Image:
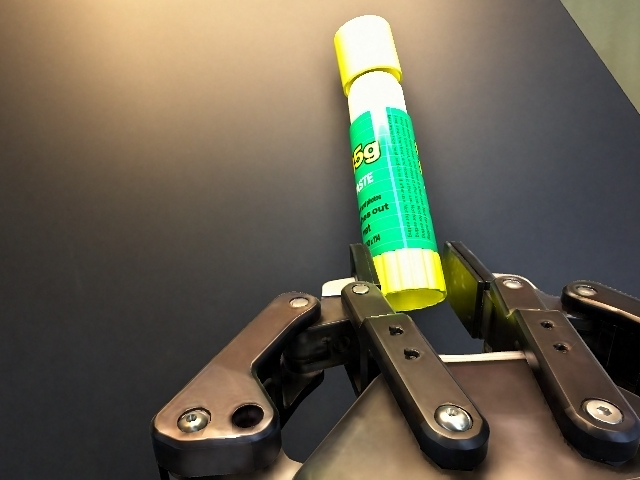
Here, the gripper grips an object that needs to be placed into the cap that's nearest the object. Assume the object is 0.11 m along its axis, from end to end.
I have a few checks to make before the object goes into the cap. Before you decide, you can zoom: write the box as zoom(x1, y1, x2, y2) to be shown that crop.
zoom(240, 50, 510, 320)
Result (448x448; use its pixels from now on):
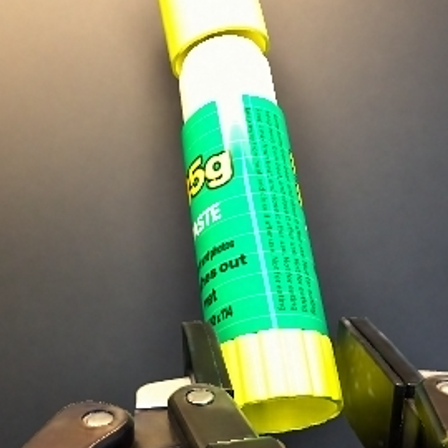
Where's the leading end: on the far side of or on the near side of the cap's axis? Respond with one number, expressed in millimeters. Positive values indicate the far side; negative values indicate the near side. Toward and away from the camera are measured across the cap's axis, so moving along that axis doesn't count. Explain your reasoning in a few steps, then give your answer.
Leading end at [222, 66], cap at [220, 58]
Gap along the axis ≈ 3.7 mm
Pushed straight in, it lands at [219, 55]
Its miss has a component of 2.8 px to the near side
Scale that way ≈ 1.81 px/mm
Offset = 2.8 / 1.81 = 1.5 mm
=> -1.5
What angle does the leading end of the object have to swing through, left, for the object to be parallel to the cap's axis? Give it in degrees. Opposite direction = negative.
+3
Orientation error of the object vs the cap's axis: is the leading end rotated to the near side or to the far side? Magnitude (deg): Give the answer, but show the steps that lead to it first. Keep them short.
If it were straight, the object would be seen about 59° from end-on
It's seen about 47° from end-on
Its back end leans 59 - 47 = 12° to the near side, so its leading end points to the far side
=> Far side, 12°
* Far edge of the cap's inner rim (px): [225, 81]
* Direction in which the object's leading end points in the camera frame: [-0.07, -0.90, 0.43]
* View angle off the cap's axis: 58°
